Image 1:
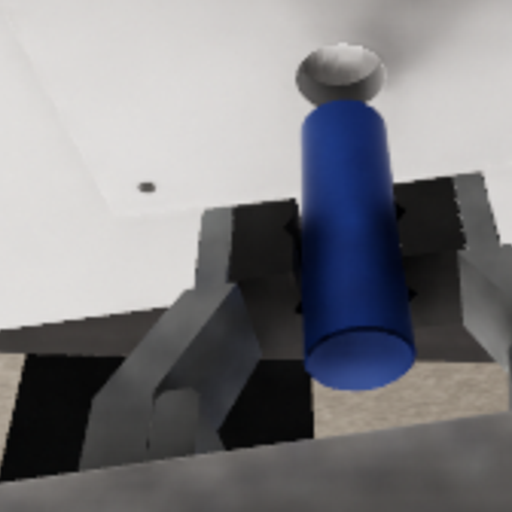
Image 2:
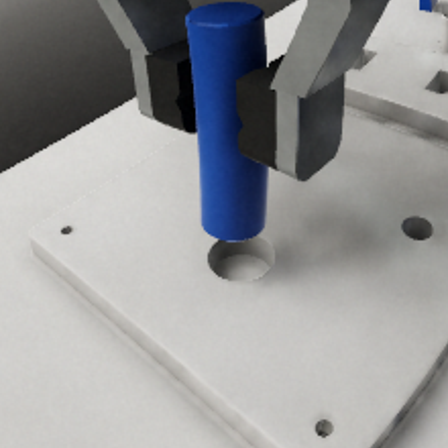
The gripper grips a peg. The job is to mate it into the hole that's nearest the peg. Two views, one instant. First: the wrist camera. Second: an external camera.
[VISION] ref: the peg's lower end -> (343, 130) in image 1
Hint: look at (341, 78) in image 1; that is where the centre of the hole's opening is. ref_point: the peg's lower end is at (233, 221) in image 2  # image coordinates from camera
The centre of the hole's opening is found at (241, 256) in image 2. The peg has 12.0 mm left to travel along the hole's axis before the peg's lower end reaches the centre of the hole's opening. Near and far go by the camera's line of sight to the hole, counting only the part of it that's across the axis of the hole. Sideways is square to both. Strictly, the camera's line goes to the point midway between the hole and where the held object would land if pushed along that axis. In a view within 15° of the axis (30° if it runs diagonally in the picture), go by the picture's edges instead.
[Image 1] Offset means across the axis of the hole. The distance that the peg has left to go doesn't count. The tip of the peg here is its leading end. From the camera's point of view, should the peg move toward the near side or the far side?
Toward the near side.
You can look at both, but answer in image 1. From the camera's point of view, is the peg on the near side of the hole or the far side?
The far side.
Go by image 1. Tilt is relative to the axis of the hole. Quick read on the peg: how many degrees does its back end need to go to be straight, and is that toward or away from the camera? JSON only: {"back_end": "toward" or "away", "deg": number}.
{"back_end": "away", "deg": 4.0}
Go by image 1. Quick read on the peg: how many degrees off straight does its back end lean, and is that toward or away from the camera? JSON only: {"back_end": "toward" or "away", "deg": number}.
{"back_end": "toward", "deg": 4.0}
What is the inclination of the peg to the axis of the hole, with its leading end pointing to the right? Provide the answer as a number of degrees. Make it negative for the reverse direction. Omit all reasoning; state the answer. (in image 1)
0.4
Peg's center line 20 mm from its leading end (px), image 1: (349, 210)
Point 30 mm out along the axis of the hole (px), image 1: (351, 198)
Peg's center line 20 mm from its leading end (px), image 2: (233, 144)
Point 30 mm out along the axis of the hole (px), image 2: (238, 151)
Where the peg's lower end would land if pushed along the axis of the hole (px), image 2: (233, 259)
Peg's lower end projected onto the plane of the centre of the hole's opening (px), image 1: (339, 87)
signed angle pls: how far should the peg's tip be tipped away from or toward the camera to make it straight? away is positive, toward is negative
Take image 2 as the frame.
+3.1°
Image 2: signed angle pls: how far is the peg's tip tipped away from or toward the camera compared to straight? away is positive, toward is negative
-3.1°
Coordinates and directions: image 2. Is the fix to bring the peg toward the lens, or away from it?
Away from the lens, 1.2 mm.
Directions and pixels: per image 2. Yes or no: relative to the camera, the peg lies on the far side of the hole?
No
